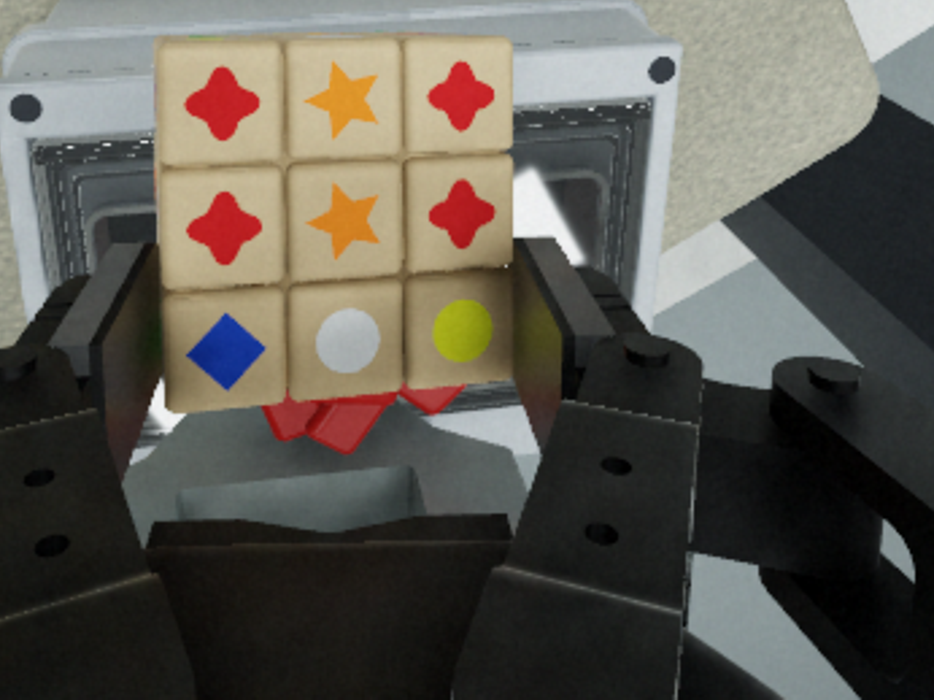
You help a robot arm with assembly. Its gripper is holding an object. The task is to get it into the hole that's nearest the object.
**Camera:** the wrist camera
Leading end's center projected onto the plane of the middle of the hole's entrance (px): (321, 605)
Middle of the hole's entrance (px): (307, 578)
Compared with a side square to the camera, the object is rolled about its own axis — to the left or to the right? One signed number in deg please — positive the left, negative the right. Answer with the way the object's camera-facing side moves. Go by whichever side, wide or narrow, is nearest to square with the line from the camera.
-10
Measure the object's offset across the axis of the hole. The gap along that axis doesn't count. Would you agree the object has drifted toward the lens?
Yes
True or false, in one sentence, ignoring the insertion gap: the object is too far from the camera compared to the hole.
False, it is not too far from the camera.
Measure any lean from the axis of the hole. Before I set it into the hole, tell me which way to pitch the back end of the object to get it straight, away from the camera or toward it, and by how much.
Toward the camera by 18°
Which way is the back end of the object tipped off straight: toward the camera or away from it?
The back end is tipped away from the camera.
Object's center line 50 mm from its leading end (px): (312, 56)
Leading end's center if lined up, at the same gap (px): (300, 319)
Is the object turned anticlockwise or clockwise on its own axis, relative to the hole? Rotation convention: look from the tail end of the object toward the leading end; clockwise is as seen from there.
Anticlockwise
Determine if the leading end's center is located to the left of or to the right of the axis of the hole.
Right
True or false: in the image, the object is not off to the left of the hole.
True
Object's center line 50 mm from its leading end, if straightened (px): (310, 76)
